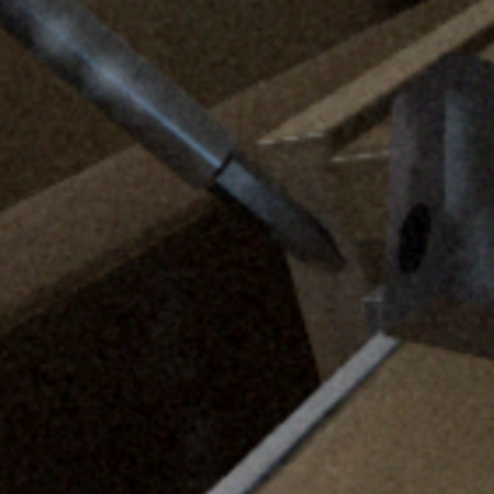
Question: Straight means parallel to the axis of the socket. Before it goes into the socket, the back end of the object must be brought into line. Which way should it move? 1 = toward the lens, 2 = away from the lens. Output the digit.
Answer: 1
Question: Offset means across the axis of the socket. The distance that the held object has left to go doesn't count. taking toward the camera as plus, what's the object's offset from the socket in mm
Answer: +4 mm
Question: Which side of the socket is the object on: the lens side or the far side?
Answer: the lens side
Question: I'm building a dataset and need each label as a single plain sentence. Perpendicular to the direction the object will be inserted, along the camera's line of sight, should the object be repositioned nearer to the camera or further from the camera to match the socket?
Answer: It should be repositioned further from the camera.
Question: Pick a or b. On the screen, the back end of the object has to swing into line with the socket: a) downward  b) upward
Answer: a
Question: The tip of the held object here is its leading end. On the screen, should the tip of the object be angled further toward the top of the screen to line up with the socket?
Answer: Yes
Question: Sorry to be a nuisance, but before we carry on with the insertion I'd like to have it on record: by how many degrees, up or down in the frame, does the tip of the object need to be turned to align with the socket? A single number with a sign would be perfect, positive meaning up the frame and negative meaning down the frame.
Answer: +25°
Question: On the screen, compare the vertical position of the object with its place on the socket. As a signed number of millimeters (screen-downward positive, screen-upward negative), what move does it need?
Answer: -6 mm
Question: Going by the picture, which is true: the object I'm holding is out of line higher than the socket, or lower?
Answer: lower
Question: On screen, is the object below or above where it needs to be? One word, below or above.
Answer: below
